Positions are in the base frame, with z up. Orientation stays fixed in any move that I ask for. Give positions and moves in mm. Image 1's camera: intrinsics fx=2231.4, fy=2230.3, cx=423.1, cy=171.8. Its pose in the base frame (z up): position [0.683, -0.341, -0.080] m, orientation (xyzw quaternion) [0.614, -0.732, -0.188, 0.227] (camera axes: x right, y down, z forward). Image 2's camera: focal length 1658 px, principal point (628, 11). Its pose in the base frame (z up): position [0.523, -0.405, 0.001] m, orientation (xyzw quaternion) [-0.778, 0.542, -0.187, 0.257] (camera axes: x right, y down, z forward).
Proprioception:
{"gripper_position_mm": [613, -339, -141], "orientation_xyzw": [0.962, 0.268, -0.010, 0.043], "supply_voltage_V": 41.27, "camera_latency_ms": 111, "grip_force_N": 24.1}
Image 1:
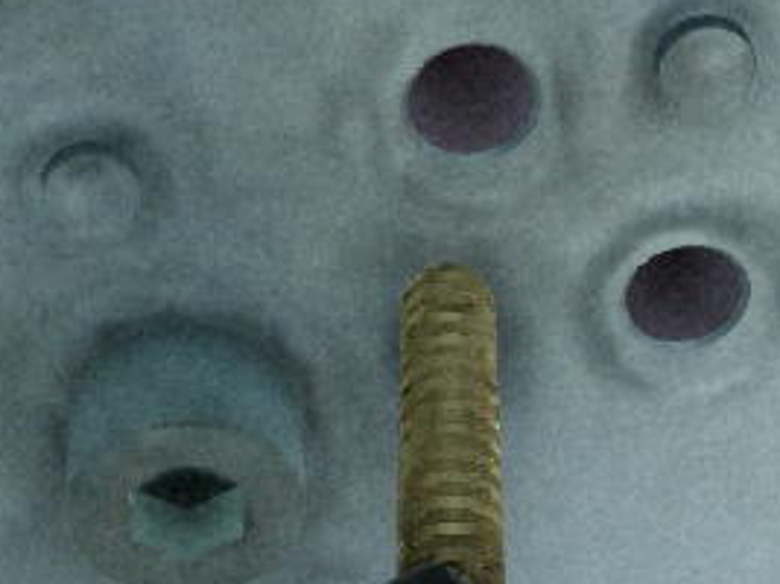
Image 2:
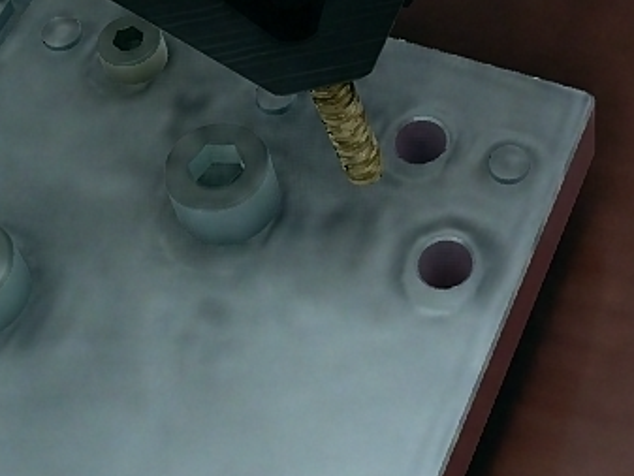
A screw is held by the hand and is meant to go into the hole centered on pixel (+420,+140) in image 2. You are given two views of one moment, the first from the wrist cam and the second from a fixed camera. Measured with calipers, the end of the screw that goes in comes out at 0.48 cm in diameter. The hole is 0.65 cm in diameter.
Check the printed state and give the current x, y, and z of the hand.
[613, -339, -141]
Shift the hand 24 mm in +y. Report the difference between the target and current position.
[0, 24, 0]
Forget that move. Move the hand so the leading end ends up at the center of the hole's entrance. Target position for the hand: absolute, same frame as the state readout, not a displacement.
[622, -342, -145]
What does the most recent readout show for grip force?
24.1 N
